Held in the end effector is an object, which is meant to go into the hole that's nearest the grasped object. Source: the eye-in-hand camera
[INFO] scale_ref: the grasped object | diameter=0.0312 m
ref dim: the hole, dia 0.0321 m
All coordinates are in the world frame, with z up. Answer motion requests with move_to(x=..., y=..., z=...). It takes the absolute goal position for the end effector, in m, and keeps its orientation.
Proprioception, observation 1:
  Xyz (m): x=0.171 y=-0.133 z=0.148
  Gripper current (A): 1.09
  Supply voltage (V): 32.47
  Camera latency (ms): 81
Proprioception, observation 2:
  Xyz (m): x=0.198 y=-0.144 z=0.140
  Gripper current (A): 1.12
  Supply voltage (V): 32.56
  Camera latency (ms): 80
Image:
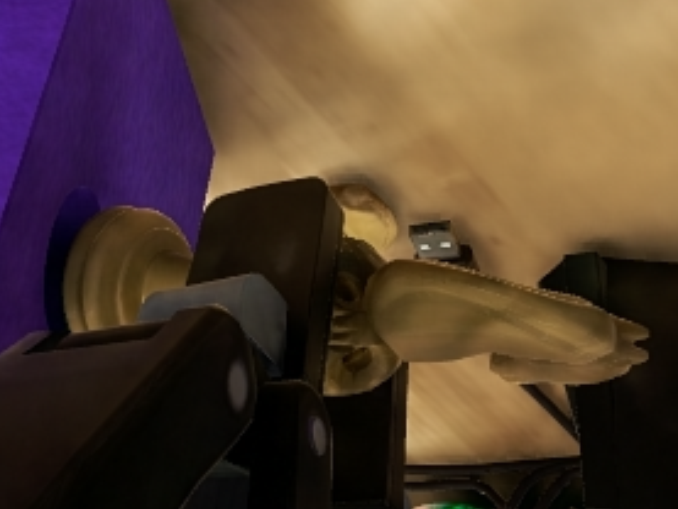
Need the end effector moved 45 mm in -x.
move_to(x=0.153, y=-0.144, z=0.140)
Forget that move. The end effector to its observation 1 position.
move_to(x=0.171, y=-0.133, z=0.148)
